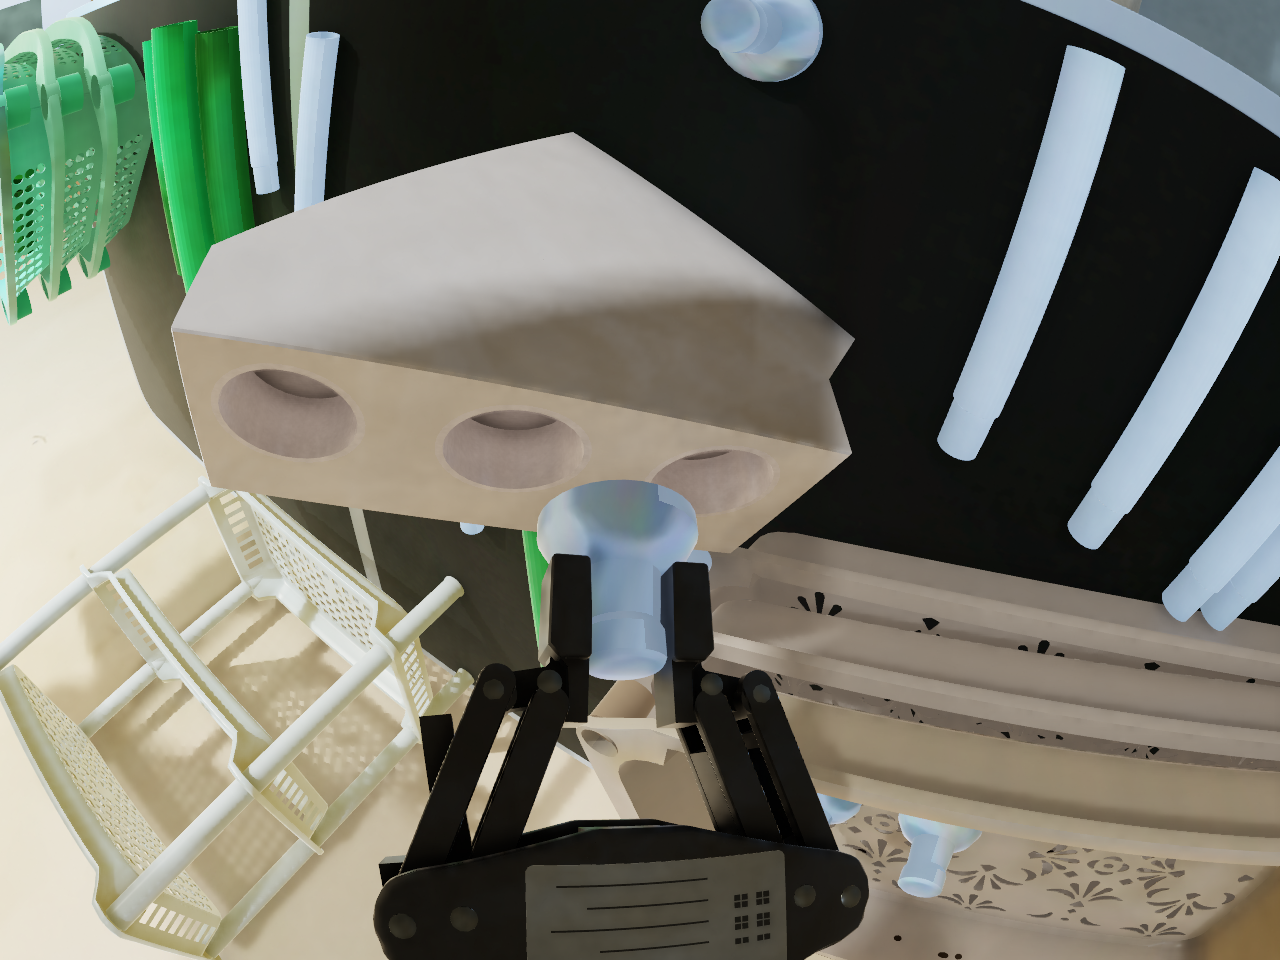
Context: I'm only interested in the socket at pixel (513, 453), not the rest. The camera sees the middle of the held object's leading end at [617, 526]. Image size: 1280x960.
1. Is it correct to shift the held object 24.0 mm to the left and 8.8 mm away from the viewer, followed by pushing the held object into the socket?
No. Swing the held object's tail end 2.1° to the right and 5.2° away from the viewer, pivoting on its leading end. Then make that move, and guide it straight in.

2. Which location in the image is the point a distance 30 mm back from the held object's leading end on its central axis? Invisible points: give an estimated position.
[623, 654]

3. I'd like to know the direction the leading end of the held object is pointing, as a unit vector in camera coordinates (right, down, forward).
[-0.06, -0.81, 0.59]

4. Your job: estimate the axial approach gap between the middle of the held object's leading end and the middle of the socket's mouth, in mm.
25.9 mm

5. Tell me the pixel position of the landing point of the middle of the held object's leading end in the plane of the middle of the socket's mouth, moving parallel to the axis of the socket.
[609, 430]

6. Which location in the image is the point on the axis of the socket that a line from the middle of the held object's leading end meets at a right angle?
[511, 546]
